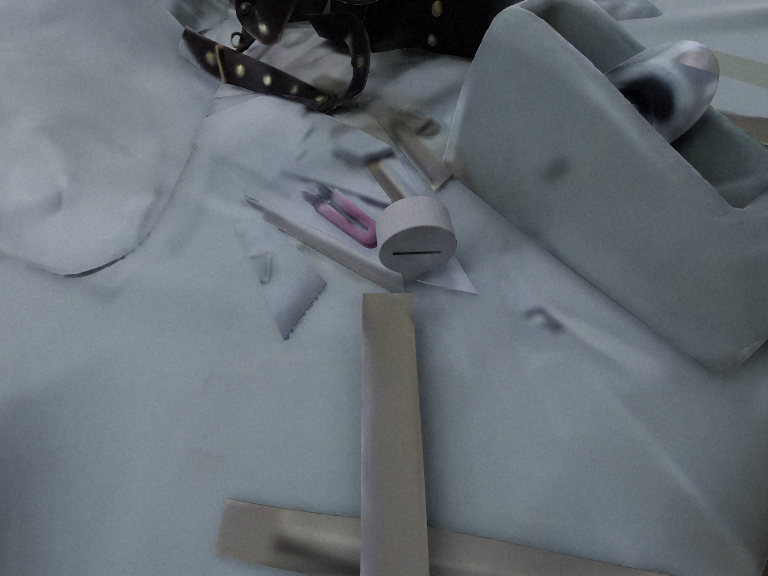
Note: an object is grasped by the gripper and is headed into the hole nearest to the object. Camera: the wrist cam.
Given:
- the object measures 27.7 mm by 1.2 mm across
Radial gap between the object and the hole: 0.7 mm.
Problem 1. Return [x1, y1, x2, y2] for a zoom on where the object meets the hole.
[160, 130, 530, 500]
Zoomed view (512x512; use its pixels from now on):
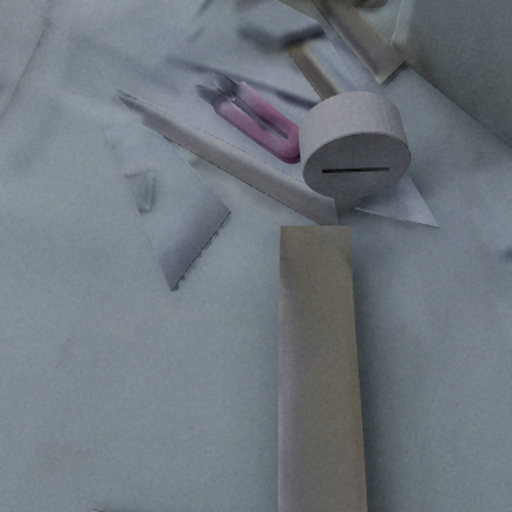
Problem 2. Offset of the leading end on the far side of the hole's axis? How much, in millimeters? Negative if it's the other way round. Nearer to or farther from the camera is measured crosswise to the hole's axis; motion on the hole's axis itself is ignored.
0
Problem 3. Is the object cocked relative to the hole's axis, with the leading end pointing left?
no
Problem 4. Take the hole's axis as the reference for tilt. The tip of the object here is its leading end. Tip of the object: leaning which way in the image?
Right
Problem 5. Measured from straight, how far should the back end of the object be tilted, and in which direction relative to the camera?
4°, toward the camera
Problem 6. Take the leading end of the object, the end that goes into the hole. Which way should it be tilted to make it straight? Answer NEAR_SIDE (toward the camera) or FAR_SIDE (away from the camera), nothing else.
FAR_SIDE
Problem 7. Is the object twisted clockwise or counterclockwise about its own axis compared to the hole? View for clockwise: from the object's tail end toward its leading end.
counterclockwise
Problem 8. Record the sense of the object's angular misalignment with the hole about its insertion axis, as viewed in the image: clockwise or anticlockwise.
anticlockwise
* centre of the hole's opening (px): (356, 170)
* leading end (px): (315, 225)
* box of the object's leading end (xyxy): [280, 223, 349, 227]
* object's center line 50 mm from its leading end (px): (319, 360)
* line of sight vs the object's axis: 66 deg
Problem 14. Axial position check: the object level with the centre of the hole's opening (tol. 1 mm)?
no
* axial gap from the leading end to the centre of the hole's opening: 23 mm
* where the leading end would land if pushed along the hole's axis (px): (310, 177)
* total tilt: 5 deg
